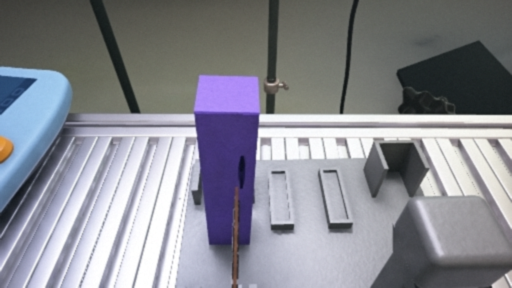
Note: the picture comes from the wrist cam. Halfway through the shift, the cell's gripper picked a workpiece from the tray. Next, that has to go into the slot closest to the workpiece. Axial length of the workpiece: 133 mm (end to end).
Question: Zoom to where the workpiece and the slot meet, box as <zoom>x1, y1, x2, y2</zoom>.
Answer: <zoom>110, 78, 320, 288</zoom>
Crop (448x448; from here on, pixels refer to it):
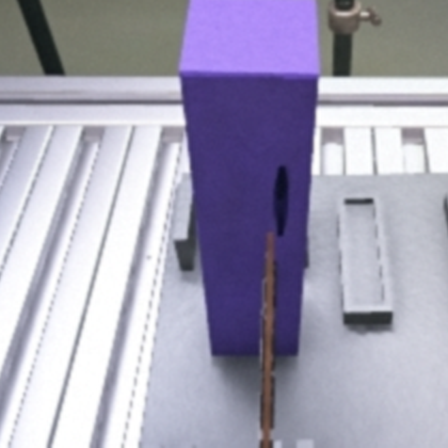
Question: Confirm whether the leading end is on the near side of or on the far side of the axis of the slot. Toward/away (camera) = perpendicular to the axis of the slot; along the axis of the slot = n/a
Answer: near side
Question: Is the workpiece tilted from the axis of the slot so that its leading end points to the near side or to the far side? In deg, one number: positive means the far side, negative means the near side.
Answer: -21
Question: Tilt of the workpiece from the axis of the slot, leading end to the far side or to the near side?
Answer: near side
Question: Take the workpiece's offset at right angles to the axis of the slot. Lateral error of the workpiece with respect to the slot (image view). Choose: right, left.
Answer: Left
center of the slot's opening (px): (280, 203)
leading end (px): (270, 247)
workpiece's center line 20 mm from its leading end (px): (269, 327)
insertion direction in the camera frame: [-0.02, -0.72, 0.69]
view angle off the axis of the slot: 51 degrees
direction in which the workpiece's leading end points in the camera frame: [0.00, -0.92, 0.39]
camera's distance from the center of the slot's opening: 19.6 cm
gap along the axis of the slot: 1.69 cm
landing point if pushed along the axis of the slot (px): (271, 196)
